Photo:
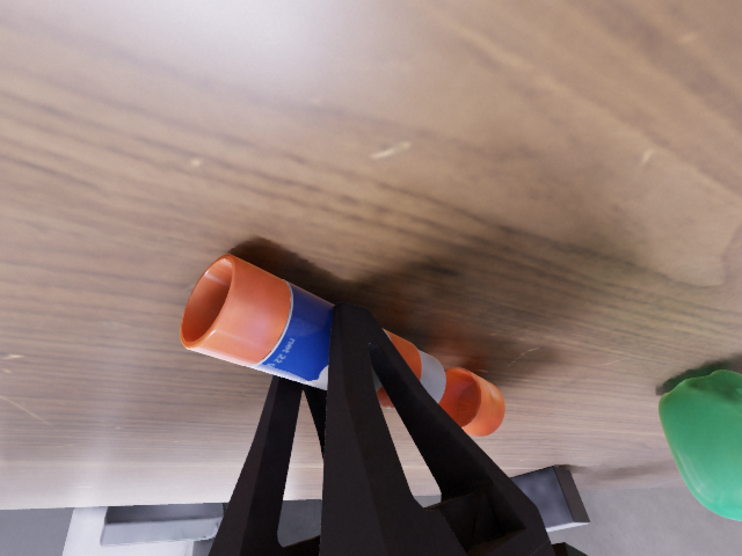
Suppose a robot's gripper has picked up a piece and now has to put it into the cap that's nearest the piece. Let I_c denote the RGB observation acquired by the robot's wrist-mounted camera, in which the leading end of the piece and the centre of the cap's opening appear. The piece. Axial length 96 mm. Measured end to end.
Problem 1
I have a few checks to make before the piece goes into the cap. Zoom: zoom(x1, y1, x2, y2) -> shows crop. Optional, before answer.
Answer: zoom(240, 200, 570, 530)
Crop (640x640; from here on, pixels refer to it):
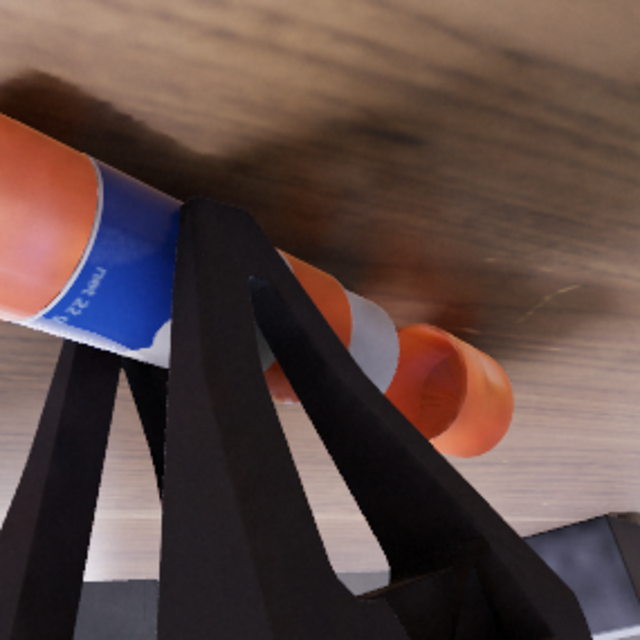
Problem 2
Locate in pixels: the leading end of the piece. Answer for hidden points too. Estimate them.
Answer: (350, 354)
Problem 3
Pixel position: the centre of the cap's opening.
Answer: (413, 381)
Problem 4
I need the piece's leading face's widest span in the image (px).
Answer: 116
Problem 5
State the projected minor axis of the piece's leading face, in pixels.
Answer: 91
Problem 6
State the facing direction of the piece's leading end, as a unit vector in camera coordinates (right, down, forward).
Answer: [0.66, 0.40, 0.63]
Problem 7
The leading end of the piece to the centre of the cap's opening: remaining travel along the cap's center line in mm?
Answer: 23.1 mm
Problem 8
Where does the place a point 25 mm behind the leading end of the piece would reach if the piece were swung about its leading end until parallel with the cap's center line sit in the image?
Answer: (276, 324)
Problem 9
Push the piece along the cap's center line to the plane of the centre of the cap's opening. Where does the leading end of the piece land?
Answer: (407, 378)
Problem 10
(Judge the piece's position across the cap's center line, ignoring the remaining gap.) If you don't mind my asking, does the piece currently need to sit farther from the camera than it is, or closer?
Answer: closer
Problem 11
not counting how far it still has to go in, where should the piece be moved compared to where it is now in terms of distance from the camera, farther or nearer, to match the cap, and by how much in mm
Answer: nearer, 1.8 mm
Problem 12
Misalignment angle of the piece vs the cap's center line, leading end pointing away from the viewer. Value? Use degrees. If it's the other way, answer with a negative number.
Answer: -1
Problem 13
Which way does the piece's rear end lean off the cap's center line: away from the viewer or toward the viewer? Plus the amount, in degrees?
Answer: 1° away
